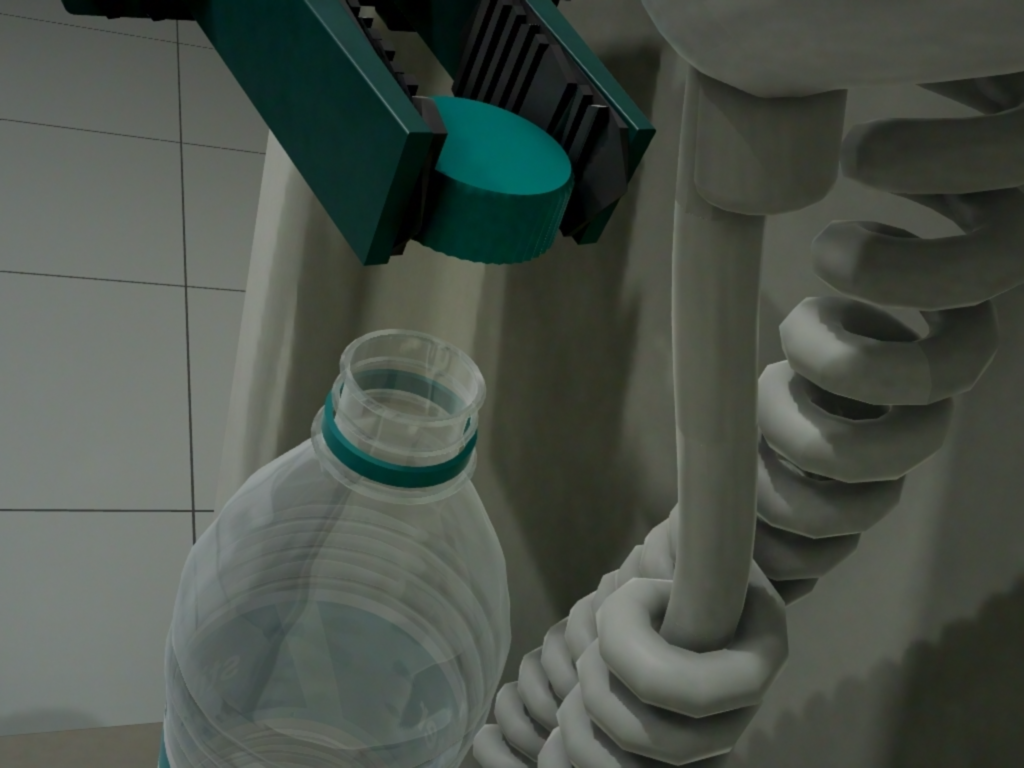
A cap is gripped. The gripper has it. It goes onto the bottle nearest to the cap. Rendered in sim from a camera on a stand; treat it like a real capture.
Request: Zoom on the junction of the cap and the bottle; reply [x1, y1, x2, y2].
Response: [220, 90, 740, 610]
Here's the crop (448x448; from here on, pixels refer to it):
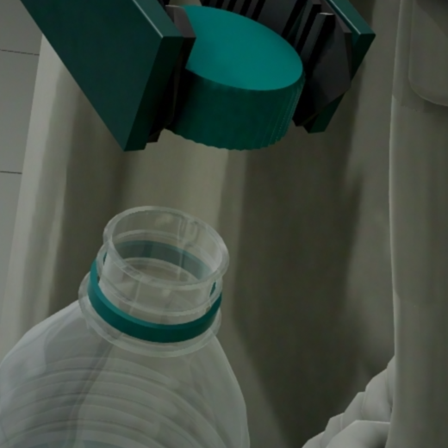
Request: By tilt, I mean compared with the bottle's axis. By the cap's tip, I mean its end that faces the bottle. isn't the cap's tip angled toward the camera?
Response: no
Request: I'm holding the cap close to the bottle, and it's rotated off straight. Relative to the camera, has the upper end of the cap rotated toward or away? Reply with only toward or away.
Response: toward
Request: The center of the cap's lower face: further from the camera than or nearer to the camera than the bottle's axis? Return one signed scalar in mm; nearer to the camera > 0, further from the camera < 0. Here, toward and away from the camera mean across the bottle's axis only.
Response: +0.4
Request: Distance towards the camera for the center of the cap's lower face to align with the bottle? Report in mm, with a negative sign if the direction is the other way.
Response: -0.4
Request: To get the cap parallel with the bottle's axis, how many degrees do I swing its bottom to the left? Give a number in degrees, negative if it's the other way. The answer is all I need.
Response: -1
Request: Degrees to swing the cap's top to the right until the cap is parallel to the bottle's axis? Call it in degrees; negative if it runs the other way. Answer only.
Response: -1
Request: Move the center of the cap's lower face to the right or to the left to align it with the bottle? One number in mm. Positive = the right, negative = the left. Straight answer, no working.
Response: -0.4
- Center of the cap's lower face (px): [210, 100]
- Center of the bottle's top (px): [168, 243]
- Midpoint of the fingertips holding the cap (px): [251, 88]
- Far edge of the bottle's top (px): [178, 207]
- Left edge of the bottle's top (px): [104, 225]
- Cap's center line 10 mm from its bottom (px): [224, 55]
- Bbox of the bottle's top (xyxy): [103, 204, 230, 285]
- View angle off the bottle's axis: 53°
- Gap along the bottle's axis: 35.9 mm
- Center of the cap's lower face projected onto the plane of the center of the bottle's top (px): [169, 244]
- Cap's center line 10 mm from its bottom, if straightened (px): [223, 53]
